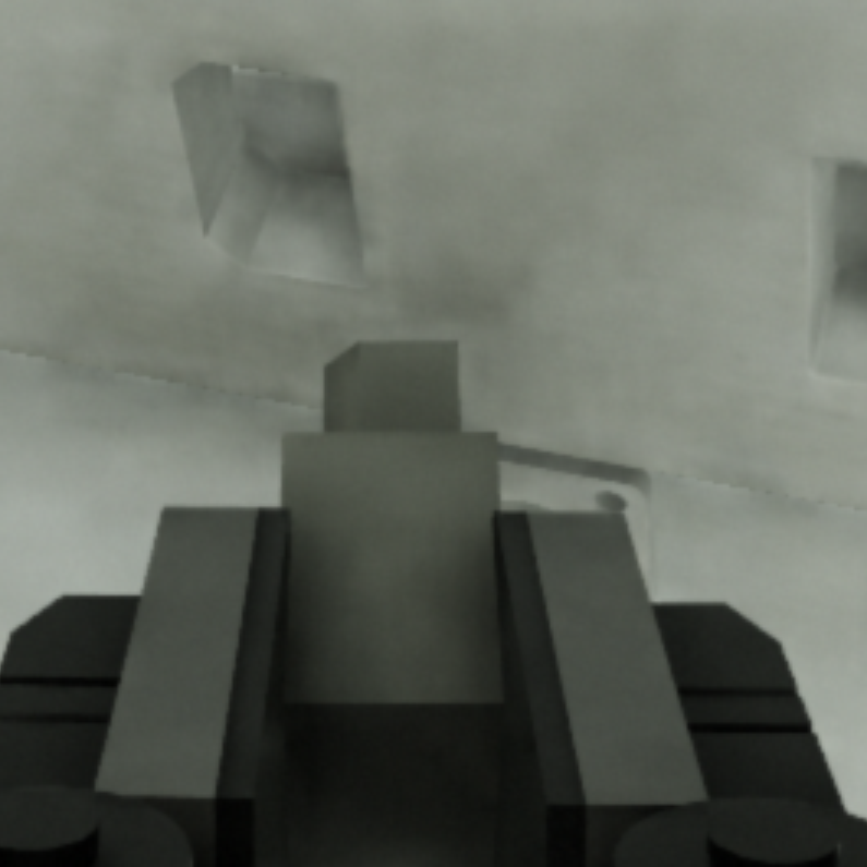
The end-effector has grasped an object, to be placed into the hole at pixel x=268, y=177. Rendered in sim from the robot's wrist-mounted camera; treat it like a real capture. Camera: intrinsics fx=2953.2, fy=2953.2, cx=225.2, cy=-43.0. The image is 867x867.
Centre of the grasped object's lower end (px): (393, 438)
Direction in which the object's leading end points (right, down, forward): [0.04, -0.63, 0.77]
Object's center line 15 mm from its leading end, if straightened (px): (320, 657)
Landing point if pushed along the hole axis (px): (450, 266)
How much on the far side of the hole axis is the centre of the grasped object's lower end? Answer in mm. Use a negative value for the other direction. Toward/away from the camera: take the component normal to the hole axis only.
2.2
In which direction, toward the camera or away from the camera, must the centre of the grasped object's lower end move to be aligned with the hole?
Toward
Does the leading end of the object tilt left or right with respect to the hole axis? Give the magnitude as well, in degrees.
Left, 13°
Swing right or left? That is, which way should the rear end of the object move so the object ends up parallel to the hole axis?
Left
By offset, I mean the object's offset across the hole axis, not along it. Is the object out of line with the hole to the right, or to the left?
right
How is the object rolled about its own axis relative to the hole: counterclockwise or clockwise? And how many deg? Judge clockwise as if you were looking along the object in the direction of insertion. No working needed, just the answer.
Clockwise, 3°
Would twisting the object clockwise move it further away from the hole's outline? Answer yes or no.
Yes
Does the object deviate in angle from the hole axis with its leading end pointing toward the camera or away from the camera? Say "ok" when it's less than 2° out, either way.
Away
